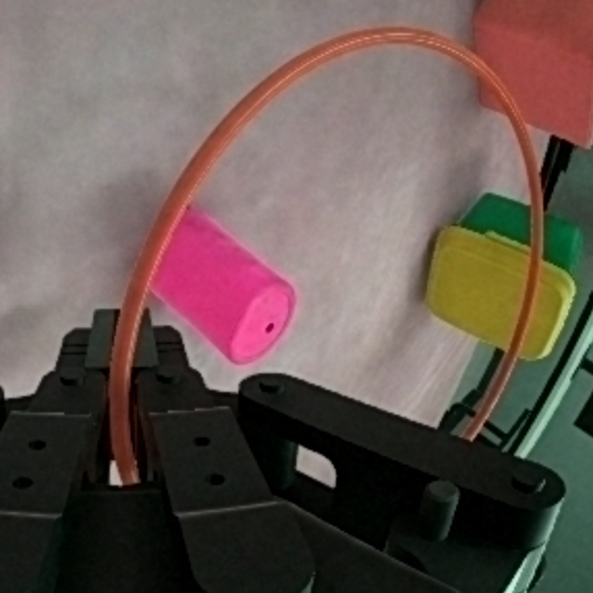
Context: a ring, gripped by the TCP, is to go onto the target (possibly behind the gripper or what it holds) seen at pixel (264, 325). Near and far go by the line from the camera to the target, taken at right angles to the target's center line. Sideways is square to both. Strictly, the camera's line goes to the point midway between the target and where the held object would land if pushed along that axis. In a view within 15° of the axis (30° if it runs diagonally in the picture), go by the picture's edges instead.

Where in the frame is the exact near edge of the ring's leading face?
[170, 181]
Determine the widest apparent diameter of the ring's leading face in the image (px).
575 px
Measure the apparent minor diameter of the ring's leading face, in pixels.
379 px
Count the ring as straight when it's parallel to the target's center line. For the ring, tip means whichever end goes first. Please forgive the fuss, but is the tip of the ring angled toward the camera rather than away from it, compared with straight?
No
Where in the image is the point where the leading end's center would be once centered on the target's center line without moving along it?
[351, 389]
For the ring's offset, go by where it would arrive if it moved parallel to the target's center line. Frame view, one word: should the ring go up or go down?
down
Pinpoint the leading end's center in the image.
[381, 331]
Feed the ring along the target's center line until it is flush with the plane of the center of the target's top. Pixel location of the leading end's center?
[288, 271]
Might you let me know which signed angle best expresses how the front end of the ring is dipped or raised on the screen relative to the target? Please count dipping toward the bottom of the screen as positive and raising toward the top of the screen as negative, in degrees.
+3°
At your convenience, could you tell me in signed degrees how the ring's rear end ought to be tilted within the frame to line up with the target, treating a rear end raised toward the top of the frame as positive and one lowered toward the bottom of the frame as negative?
-3°
